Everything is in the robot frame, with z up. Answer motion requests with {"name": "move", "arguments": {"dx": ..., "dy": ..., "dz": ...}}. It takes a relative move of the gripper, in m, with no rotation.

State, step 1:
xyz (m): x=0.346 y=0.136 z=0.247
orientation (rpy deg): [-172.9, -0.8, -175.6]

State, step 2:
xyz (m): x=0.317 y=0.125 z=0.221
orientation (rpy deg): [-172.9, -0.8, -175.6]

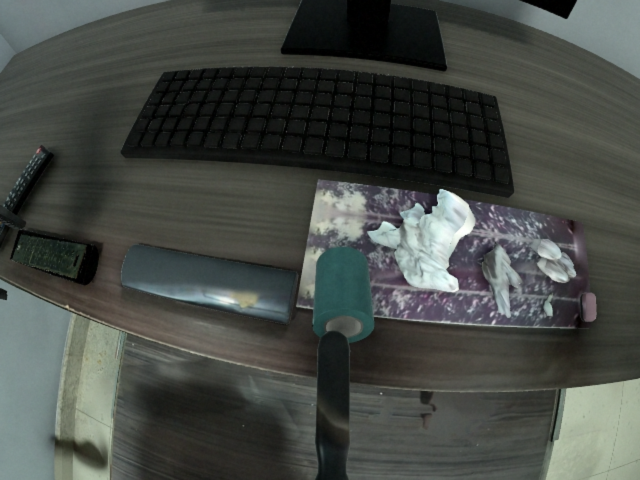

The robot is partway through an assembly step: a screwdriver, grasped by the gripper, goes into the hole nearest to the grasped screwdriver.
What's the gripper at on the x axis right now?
0.317 m
